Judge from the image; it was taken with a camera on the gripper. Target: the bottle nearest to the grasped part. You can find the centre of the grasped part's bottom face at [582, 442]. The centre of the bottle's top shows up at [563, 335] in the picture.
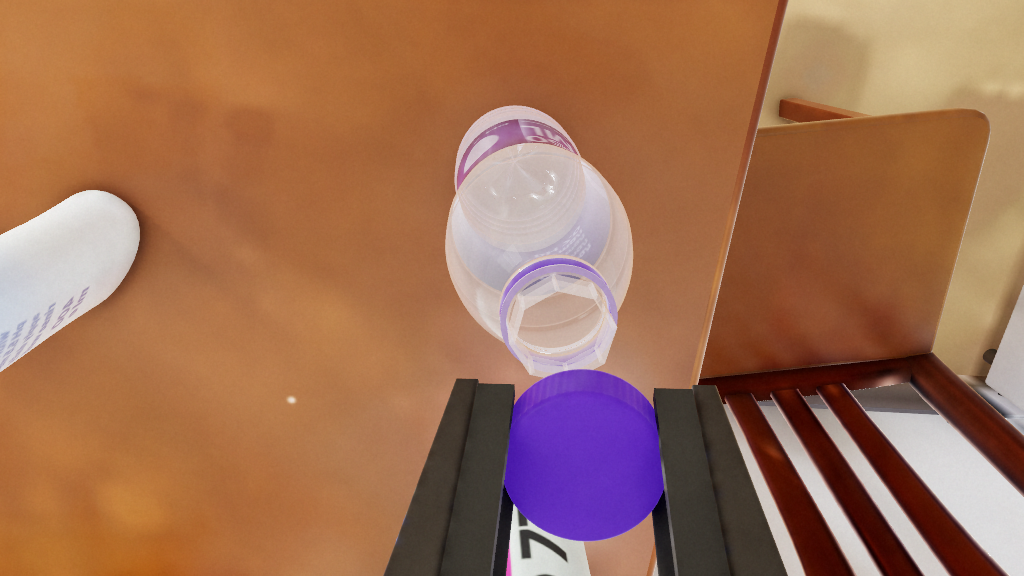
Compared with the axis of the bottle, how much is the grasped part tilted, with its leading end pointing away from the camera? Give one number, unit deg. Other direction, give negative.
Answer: 10
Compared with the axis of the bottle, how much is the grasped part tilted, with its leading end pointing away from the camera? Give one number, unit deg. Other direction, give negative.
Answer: 10
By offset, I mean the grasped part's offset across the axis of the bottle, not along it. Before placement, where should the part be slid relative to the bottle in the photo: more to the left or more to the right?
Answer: It should be slid more to the right.
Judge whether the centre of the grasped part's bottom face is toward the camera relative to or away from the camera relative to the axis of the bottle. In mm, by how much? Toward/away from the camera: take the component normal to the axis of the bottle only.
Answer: away, 7.5 mm
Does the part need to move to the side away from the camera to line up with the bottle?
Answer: No
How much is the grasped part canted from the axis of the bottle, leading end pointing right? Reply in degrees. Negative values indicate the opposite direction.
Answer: 6
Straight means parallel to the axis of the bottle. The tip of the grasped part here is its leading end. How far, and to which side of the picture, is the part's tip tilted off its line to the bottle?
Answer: 6° to the right
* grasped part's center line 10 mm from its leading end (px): [583, 466]
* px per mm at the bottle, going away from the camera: 3.5
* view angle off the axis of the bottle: 27°
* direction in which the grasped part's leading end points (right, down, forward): [0.10, -0.24, 0.96]
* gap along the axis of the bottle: 34.1 mm
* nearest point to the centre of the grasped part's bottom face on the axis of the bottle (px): [584, 410]
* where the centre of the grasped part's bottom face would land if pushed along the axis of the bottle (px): [562, 363]
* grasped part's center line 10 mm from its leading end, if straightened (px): [590, 473]
